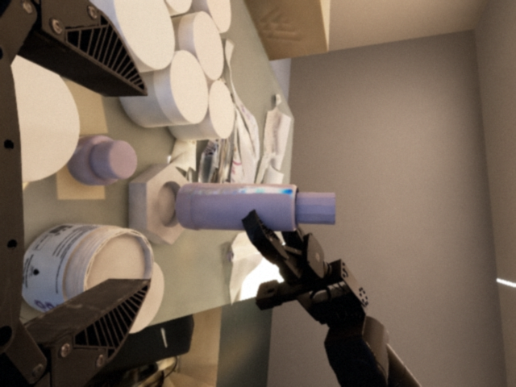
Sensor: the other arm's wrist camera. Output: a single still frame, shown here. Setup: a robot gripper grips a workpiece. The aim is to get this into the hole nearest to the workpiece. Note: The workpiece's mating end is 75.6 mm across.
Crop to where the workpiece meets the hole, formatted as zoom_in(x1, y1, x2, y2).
zoom_in(50, 77, 360, 387)
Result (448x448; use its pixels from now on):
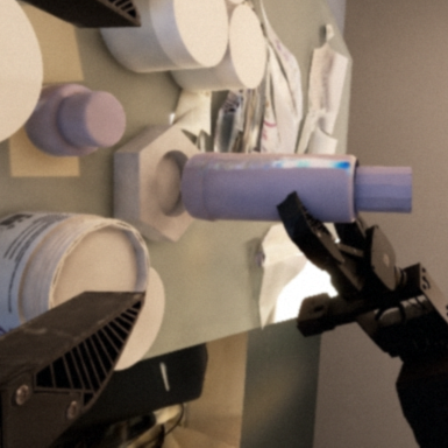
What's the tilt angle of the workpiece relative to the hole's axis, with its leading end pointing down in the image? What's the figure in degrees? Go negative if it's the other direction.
+1
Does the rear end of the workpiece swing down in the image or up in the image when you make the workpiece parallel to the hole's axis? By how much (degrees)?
down, 1 degree
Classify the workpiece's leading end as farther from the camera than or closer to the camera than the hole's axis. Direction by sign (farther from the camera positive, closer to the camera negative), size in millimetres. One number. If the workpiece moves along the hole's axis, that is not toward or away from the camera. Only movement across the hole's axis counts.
-2.8
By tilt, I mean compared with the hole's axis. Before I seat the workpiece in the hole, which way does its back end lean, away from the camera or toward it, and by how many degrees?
Away from the camera, by 5 degrees.
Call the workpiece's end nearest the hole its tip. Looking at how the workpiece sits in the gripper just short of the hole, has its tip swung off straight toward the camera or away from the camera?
Its tip has swung 5° toward the camera.
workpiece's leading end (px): x=195, y=186
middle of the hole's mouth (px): x=175, y=183
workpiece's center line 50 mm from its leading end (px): x=237, y=186
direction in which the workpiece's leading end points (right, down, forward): [-0.97, 0.00, 0.25]
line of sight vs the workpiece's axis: 62 degrees
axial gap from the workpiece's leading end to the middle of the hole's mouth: 28.8 mm
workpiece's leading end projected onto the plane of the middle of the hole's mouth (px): x=173, y=185
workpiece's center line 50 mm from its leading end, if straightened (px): x=235, y=187
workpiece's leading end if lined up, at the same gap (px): x=197, y=184
